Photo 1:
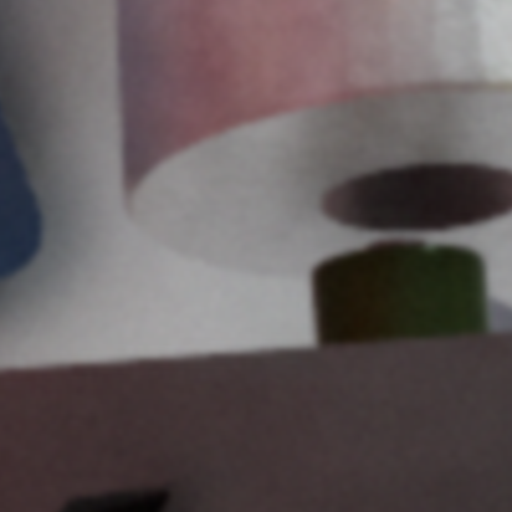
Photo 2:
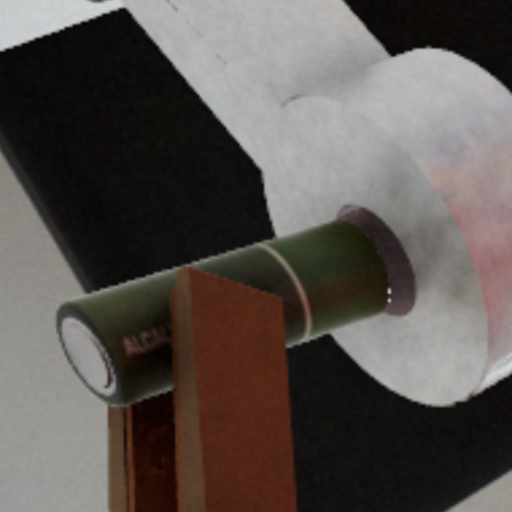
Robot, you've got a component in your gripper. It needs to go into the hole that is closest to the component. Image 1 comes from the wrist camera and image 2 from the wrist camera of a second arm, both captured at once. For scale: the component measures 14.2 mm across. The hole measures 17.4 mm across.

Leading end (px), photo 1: (396, 243)
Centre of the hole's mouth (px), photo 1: (426, 199)
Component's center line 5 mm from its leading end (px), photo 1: (401, 304)
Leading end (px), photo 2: (368, 265)
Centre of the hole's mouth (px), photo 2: (375, 261)
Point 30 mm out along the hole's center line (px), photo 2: (232, 332)
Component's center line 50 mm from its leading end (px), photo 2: (88, 356)
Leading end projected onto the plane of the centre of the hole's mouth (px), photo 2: (383, 257)
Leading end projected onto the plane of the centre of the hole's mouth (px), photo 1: (392, 202)

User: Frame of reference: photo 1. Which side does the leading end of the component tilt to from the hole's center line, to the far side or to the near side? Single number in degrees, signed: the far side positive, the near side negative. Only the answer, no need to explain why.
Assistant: -6

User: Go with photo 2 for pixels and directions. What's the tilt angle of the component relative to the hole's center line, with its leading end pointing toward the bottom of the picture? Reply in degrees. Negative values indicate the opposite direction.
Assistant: 6

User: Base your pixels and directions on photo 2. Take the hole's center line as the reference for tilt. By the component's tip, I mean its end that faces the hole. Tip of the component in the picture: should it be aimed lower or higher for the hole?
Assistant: higher
